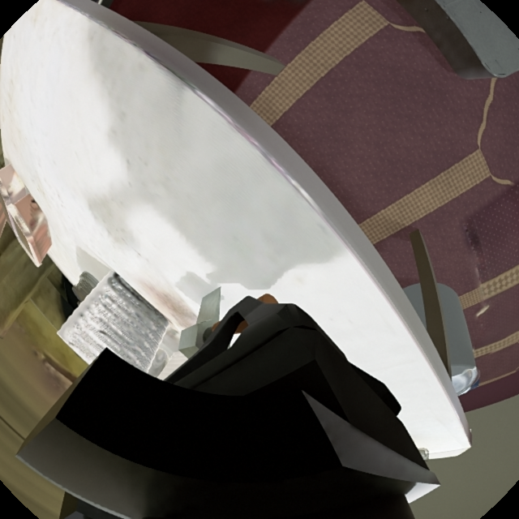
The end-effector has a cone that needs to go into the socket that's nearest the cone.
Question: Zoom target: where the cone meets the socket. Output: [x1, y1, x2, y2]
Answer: [180, 280, 280, 380]
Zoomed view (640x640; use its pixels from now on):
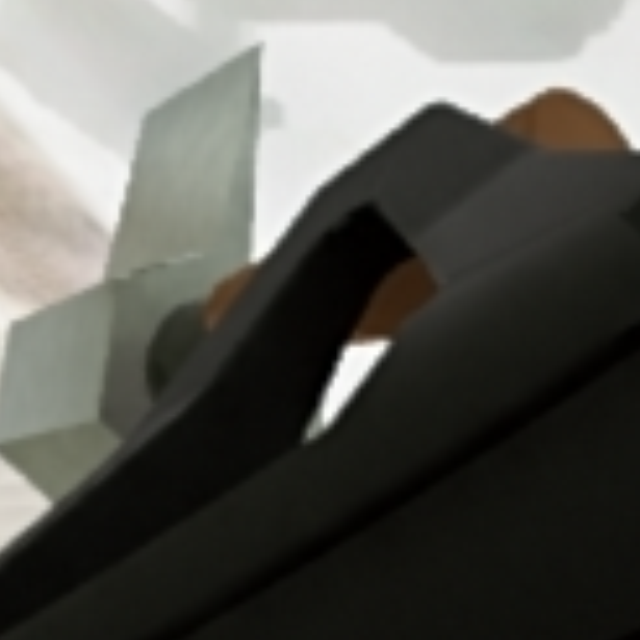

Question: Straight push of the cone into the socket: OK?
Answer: Not yet. Swing the cone's back end 15° nearer to the camera, pivoting on its leading end. Shift the cone 0.45 cm toward the bottom of the picture. Then push it straight in.

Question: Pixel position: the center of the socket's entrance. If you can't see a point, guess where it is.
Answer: (220, 376)

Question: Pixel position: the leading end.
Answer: (229, 322)

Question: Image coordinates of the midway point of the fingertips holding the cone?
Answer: (471, 211)

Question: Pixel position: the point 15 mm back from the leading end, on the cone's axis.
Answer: (352, 280)

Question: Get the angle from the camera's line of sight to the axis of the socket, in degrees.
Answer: 30

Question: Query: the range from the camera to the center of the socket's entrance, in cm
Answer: 14.1 cm

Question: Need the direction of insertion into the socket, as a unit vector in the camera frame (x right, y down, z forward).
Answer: [-0.63, 0.40, 0.67]

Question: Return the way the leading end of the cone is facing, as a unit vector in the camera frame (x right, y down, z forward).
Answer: [-0.79, 0.41, 0.45]

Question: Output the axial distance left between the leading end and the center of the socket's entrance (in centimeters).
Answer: 0.51

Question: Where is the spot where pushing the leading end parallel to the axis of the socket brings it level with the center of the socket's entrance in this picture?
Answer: (203, 331)

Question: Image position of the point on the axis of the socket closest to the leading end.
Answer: (247, 369)

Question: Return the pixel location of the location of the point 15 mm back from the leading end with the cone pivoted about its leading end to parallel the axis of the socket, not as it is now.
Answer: (318, 292)
